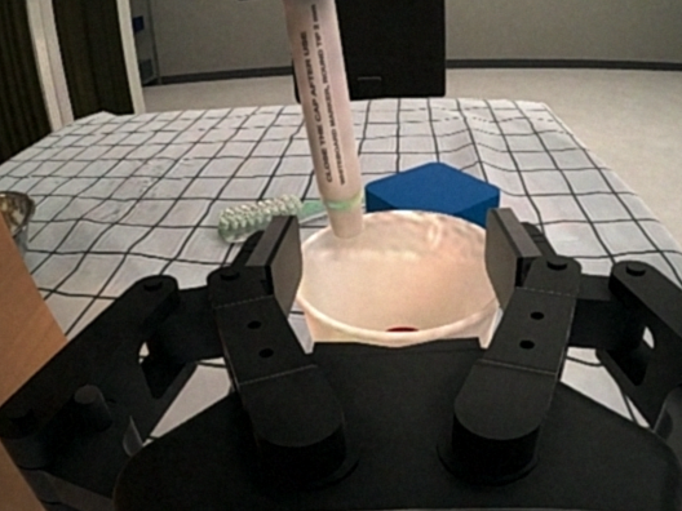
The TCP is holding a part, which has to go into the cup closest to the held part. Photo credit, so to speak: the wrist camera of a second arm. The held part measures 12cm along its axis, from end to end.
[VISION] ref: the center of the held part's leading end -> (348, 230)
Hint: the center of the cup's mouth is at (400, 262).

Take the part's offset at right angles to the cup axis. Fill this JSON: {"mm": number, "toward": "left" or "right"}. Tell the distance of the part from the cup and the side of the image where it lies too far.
{"mm": 17, "toward": "left"}
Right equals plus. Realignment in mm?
17 mm
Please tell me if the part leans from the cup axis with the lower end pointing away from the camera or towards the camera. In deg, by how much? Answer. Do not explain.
away, 3 degrees
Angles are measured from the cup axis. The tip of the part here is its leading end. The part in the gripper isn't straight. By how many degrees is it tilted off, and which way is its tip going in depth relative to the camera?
3°, tip away from the camera
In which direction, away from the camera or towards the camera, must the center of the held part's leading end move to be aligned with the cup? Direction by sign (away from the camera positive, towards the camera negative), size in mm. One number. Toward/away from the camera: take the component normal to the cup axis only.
-15
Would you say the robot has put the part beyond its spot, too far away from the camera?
Yes
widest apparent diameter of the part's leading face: 32 px
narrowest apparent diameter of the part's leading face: 17 px
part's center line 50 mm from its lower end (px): (324, 96)
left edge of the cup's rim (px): (295, 266)
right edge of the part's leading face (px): (364, 228)
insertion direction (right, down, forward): [0.04, 0.92, 0.39]
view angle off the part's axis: 57 degrees
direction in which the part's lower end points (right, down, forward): [0.13, 0.89, 0.44]
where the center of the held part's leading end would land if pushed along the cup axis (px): (349, 241)
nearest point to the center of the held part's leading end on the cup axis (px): (399, 250)
